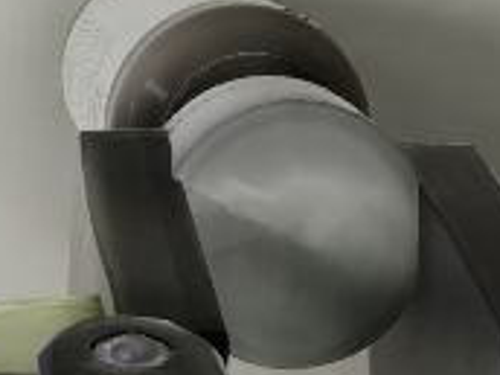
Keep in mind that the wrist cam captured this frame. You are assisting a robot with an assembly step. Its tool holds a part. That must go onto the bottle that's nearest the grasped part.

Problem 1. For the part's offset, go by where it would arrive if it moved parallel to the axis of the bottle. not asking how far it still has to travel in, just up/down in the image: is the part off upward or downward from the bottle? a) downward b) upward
a

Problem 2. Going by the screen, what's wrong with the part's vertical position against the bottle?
It's low

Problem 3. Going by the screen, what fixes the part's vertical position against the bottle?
Bring it higher

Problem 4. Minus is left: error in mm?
-0.9 mm

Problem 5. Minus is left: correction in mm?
0.9 mm
